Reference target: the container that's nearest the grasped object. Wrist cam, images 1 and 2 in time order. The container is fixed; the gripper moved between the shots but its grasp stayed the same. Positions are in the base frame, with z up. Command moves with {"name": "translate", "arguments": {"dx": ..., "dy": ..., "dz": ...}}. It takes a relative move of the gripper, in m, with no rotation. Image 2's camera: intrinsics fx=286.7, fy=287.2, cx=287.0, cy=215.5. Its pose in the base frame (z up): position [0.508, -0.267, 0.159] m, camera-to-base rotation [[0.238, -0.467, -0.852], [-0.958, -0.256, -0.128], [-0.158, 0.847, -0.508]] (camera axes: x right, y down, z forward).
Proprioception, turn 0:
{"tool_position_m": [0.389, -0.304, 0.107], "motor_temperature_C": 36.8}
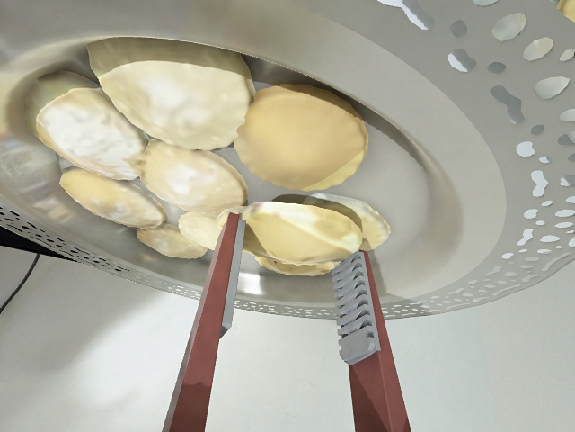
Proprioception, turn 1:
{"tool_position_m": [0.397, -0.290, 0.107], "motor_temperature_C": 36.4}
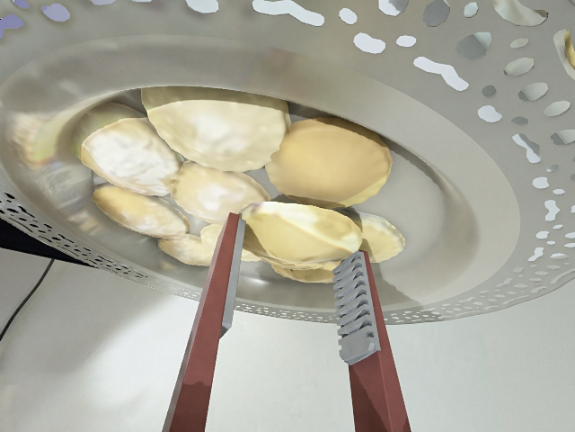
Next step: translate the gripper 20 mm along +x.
{"name": "translate", "arguments": {"dx": 0.020, "dy": 0.000, "dz": 0.000}}
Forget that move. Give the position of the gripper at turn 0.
[0.389, -0.304, 0.107]
